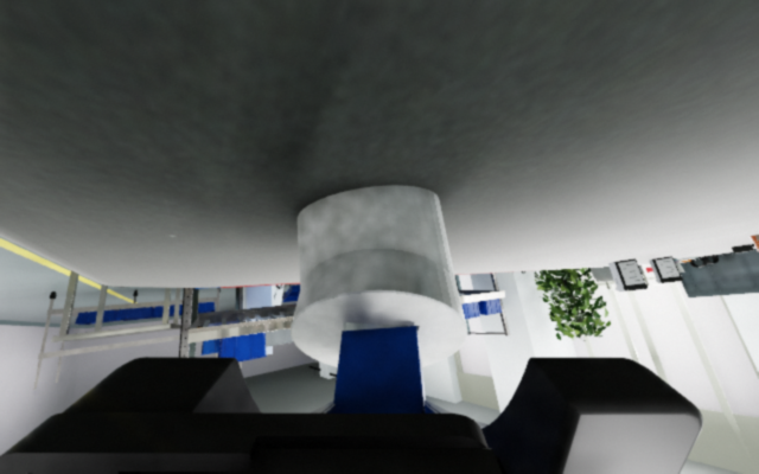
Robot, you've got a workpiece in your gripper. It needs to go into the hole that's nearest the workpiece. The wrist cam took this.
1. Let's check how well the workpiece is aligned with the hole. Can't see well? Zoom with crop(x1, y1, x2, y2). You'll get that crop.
crop(290, 280, 470, 460)
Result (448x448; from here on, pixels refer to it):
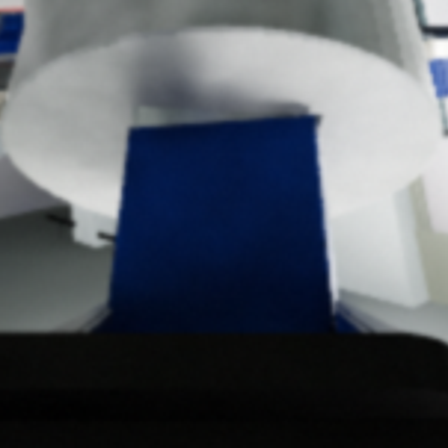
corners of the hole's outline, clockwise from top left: [131, 106], [323, 114], [294, 191], [134, 186]
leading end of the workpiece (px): [234, 161]
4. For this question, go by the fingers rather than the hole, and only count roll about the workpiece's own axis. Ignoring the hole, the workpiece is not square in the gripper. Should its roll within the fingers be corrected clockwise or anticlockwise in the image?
Clockwise
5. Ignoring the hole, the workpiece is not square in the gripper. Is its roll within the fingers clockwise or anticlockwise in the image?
Anticlockwise
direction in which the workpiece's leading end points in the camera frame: [0.01, -0.70, 0.72]
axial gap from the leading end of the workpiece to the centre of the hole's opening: 1.8 mm
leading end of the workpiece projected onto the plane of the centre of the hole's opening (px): [234, 154]
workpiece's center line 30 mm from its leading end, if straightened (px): [235, 293]
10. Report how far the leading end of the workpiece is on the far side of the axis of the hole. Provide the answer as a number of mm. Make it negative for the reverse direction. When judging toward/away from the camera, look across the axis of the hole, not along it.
0.4
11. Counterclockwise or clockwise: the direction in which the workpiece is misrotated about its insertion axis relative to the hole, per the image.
counterclockwise
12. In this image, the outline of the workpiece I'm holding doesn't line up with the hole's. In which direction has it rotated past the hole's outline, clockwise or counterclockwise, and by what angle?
Counterclockwise, 14°.
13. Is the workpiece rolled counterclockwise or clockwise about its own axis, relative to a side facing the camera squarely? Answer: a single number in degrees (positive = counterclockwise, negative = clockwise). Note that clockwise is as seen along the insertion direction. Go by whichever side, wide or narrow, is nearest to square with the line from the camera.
9
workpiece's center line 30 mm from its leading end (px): [234, 293]
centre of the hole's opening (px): [220, 153]
